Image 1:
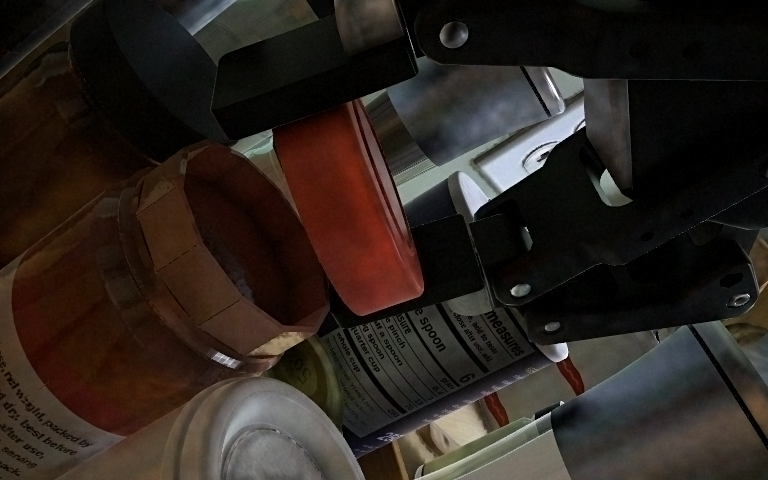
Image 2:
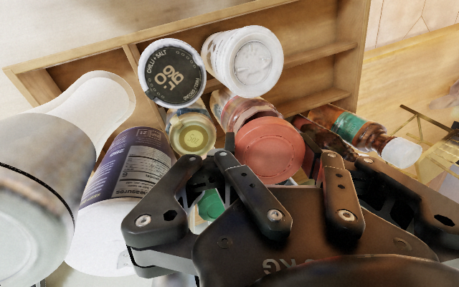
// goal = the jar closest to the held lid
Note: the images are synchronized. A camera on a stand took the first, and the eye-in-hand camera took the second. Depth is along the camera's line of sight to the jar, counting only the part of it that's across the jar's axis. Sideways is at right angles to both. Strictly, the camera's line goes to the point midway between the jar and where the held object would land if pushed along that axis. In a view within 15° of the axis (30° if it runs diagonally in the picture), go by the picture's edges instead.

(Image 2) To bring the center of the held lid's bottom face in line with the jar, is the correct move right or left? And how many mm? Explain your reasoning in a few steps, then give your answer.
Leading end at (265, 147), jar at (262, 135)
Gap along the axis ≈ 14.2 mm
Pushed straight on, it lands at (258, 140)
Its miss has a component of 5.8 px left
Scale that way ≈ 1.14 px/mm
Offset = 5.8 / 1.14 = 5.1 mm
Answer: right, 5.1 mm
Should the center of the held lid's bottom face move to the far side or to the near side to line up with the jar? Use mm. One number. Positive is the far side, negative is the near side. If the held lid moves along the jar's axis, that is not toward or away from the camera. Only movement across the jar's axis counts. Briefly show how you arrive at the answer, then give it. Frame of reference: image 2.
Image 2: leading end at (265, 147), jar at (262, 135)
Image 1: leading end at (320, 197), jar at (262, 234)
Let g be the gap along the axis, d the offset away from image 2's camera, and s the offset to the right in image 2
s ≈ -5.1 mm
In image 2 it looks 9.1 mm out along the axis: 0.59 g + 0.81 d + 0.02 s = 9.1
In image 1 it looks 15.1 mm out along the axis: 0.9 g + 0.11 d - 0.42 s = 15.1
Solving: g = 14.3 mm, d = 1.0 mm
Answer: -1.0
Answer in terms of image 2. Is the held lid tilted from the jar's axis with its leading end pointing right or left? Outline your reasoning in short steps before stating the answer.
Leading end at (265, 147)
10 mm back along its center line: (267, 154)
If it were straight, that would be at (271, 154)
The difference has a component of 2.5 px left
At about 1.29 px/mm, that's 2.5 / 1.29 = 1.9 mm
Its rear end leans asin(1.9 / 10) = 11° that way, so its leading end points right
Answer: right
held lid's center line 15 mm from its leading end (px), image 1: (384, 174)
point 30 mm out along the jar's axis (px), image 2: (279, 152)
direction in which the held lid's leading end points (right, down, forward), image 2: [0.00, -0.48, 0.88]
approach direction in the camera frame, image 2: [-0.27, -0.46, 0.85]
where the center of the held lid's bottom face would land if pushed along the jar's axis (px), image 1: (271, 229)
